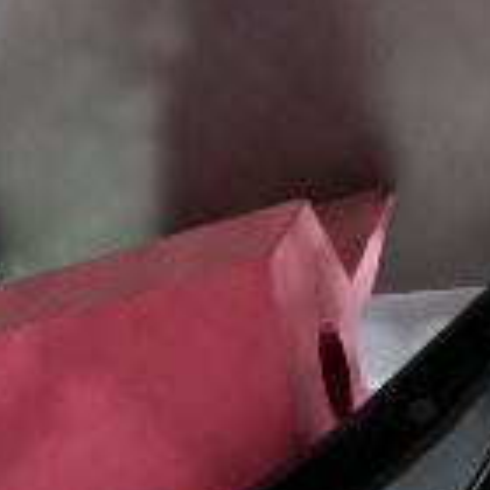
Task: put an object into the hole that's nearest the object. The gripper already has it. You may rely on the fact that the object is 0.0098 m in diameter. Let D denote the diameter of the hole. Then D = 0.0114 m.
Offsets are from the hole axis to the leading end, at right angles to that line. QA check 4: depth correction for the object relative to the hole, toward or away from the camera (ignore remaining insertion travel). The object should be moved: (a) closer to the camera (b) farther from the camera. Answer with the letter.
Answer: a
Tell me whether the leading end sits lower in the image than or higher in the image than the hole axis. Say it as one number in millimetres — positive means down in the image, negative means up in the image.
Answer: -2
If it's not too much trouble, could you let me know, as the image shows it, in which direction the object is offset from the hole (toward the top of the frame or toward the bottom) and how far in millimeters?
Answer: Toward the top of the frame, 2 mm
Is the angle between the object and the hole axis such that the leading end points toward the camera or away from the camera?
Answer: Toward
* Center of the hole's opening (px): [336, 372]
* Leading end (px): [362, 342]
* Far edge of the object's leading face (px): [369, 340]
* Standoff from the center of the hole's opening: 3 mm
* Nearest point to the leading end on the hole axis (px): [360, 365]
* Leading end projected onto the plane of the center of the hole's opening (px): [339, 348]
